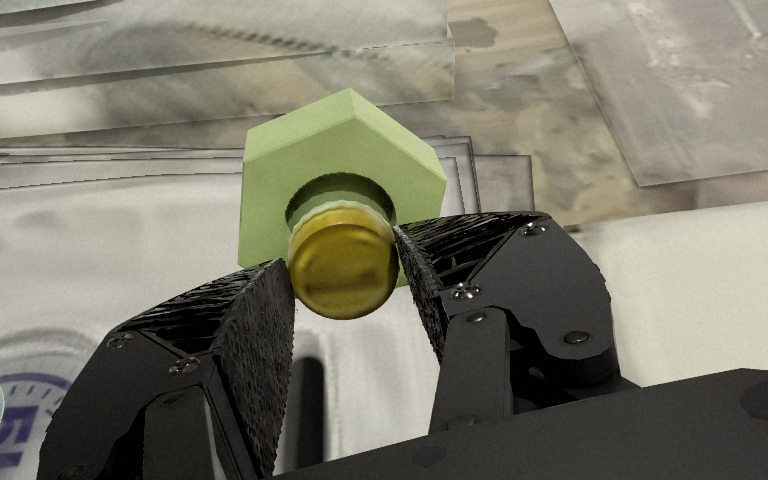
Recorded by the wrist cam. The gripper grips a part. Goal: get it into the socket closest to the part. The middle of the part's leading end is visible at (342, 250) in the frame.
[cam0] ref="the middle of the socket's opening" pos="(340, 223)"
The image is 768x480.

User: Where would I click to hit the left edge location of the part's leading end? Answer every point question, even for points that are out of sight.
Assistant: (288, 256)
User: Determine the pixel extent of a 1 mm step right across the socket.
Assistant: 3.5
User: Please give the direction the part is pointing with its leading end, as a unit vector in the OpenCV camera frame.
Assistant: [-0.10, -0.41, 0.91]
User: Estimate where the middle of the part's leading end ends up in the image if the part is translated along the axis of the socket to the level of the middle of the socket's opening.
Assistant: (338, 219)
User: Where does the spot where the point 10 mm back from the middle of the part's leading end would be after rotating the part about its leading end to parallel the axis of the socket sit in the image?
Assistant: (344, 270)
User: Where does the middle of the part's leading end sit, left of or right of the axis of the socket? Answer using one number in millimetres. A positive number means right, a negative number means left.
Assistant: 0
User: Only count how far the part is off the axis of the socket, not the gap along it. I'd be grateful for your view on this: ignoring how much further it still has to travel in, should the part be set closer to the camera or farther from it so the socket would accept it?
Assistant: farther
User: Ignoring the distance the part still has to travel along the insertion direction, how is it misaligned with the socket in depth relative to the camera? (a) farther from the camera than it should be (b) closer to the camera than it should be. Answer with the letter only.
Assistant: b
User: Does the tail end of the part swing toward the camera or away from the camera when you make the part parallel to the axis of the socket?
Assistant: Away
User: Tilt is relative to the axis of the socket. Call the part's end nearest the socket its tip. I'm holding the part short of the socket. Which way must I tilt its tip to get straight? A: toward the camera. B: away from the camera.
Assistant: A
